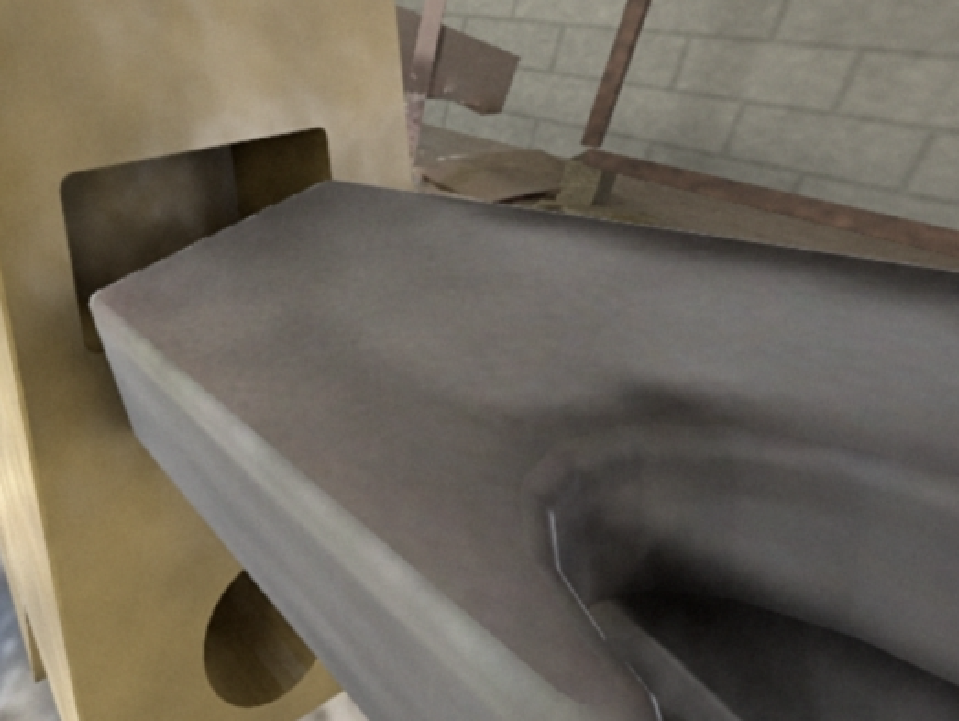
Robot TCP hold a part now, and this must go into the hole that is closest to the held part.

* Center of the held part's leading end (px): [227, 300]
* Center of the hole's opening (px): [215, 232]
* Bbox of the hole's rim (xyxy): [55, 125, 343, 357]
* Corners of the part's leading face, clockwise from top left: [80, 294], [315, 178], [346, 304], [132, 433]
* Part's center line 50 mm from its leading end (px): [669, 518]
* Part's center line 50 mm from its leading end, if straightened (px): [667, 471]
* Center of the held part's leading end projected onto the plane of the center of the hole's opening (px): [222, 298]
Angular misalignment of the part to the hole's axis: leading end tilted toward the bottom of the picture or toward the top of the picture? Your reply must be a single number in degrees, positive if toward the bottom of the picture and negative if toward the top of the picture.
-3
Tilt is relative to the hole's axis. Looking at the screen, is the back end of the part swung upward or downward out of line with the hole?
downward
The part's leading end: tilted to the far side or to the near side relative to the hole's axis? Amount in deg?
Near side, 2°
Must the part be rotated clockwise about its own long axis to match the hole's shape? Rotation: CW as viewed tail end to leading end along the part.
Yes
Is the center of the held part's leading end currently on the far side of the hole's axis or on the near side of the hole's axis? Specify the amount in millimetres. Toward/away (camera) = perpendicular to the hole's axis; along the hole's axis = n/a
Far side, 4 mm
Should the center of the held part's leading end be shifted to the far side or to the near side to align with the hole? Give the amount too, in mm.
Near side, 4 mm
